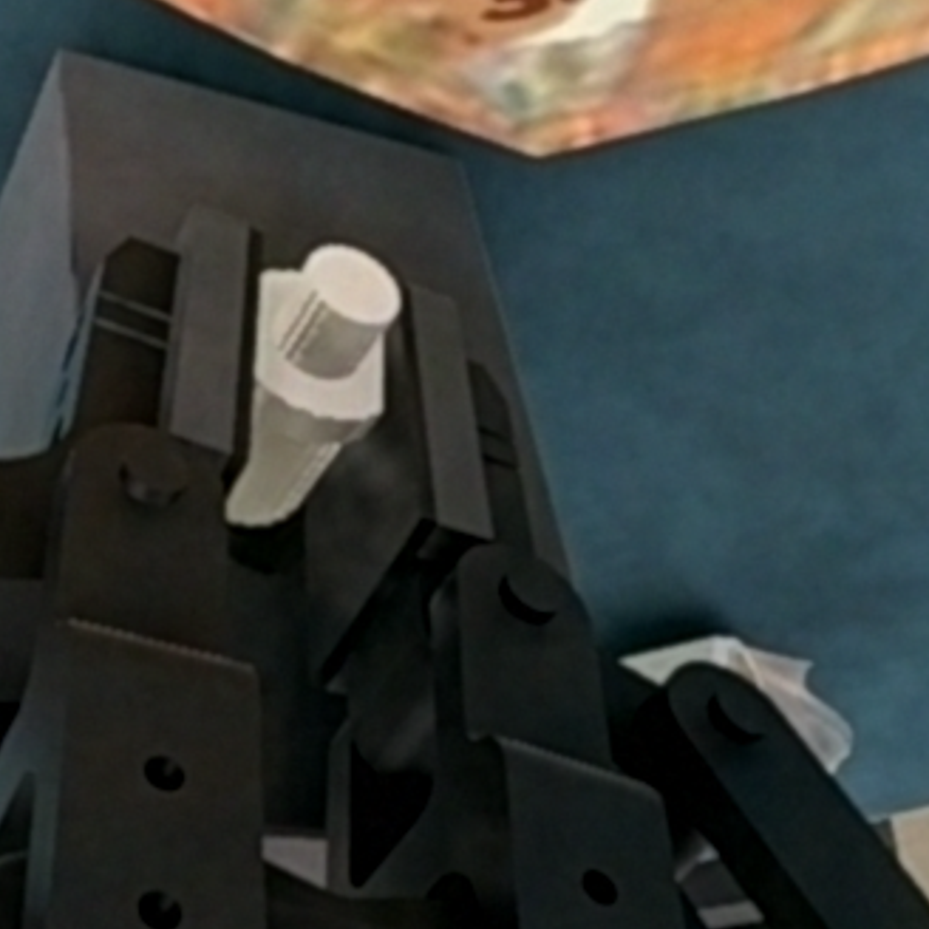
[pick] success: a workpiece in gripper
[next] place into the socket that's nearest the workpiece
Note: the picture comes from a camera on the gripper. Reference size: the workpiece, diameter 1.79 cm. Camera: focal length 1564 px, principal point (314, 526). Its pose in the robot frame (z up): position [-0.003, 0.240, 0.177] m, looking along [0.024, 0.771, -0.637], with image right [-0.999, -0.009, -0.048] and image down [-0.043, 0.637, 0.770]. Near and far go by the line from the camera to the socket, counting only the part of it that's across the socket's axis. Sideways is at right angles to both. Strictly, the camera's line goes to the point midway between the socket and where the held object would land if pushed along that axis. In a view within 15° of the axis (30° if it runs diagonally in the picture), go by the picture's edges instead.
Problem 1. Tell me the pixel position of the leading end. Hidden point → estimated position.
(233, 467)

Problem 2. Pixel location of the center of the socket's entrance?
(263, 500)

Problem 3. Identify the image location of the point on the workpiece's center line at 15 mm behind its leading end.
(294, 375)

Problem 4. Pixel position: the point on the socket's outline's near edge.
(226, 557)

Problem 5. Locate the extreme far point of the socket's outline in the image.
(297, 447)

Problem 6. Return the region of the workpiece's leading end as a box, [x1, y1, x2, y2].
[164, 409, 300, 528]

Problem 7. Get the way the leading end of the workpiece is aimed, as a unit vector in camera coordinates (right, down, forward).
[-0.42, 0.56, 0.72]

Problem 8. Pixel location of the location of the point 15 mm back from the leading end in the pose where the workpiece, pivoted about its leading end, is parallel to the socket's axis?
(294, 374)

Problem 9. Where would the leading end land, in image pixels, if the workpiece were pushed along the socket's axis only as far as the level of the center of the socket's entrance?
(221, 486)

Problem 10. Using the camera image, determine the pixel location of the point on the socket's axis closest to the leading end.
(276, 482)

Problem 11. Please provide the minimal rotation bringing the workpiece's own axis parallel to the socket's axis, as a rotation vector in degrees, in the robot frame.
[0, 0, 0]

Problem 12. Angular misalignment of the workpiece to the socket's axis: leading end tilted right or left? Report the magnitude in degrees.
0°

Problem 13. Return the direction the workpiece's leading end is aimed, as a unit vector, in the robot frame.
[0.41, 0.91, -0.01]

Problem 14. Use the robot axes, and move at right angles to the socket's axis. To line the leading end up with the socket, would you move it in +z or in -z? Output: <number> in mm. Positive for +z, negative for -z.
0

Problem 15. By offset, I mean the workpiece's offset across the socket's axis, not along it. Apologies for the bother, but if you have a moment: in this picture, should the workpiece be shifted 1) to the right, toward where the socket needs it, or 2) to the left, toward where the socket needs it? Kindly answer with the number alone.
1

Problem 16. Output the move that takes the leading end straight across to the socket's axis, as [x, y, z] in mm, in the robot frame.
[-4.3, 2.0, 0.0]

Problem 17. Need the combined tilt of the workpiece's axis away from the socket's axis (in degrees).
0

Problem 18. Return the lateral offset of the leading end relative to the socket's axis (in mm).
5
